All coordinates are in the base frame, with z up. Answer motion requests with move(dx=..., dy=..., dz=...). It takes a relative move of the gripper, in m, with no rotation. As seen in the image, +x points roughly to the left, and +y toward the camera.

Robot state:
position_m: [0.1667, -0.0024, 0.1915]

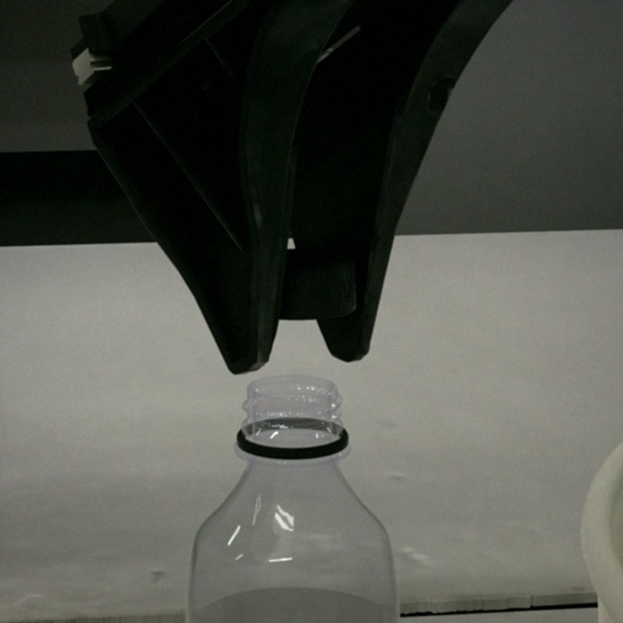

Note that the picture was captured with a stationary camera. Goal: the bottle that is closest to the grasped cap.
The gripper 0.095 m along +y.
move(dx=0.0000, dy=0.0950, dz=0.0000)
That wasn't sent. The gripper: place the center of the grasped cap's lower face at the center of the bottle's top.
move(dx=0.0021, dy=-0.0033, dz=-0.0226)
